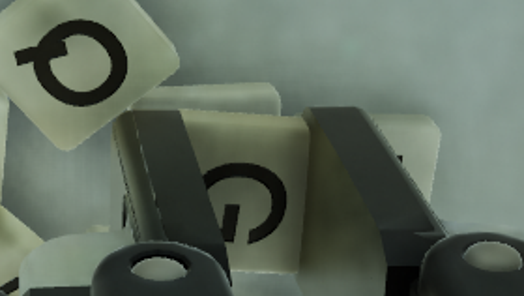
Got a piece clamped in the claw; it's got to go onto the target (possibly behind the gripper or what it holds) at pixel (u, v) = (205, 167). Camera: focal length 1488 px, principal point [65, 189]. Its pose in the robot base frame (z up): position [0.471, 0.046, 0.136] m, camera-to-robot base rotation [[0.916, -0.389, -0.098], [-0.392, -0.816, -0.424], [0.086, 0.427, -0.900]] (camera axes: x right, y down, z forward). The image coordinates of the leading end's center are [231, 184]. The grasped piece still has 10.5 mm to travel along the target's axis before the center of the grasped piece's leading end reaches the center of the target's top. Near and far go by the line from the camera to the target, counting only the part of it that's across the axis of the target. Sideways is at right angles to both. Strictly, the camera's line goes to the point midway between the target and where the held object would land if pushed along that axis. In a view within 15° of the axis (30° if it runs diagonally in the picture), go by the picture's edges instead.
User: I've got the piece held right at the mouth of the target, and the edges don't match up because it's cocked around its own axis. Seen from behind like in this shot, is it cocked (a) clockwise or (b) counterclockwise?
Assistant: a
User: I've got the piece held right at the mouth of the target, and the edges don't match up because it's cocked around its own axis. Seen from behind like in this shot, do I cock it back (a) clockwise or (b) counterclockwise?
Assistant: b
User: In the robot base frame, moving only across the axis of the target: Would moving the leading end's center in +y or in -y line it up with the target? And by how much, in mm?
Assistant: 2 mm -y
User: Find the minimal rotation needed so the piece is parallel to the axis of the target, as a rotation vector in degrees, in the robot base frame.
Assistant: [0, 1, 0]
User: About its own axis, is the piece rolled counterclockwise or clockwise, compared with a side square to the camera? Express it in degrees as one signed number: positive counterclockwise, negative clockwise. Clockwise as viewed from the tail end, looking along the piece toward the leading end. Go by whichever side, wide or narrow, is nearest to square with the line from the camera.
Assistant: -28
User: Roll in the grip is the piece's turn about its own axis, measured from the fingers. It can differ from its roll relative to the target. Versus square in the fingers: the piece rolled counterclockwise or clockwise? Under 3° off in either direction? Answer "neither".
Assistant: clockwise
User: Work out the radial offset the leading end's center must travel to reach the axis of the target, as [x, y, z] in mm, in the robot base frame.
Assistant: [-2.1, -1.8, 0.0]
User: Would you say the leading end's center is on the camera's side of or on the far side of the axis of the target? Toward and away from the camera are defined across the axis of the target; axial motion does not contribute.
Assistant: camera's side
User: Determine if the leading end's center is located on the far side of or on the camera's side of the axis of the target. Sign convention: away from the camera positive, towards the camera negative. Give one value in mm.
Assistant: -2
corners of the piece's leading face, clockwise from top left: [163, 105], [323, 116], [295, 259], [142, 250]
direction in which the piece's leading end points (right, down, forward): [-0.07, -0.44, 0.90]
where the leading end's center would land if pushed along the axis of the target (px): [215, 149]
